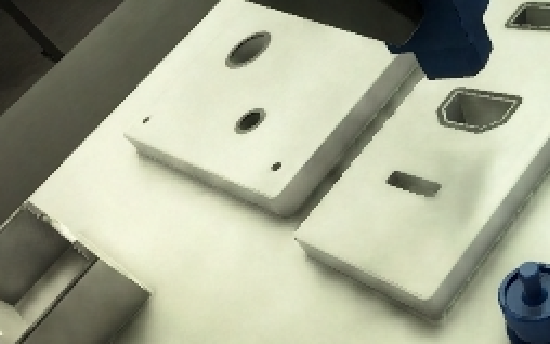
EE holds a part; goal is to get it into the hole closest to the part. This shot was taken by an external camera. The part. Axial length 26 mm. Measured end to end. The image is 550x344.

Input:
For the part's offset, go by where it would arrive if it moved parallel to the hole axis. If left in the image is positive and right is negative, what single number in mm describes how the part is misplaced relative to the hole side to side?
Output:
+1.3 mm
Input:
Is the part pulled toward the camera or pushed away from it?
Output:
pulled
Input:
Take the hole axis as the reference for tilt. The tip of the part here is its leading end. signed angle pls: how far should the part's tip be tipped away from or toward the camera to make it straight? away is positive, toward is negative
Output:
-6°
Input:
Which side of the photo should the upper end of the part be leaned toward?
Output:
The right.
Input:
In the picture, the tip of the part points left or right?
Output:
right
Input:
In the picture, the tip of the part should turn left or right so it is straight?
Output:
left
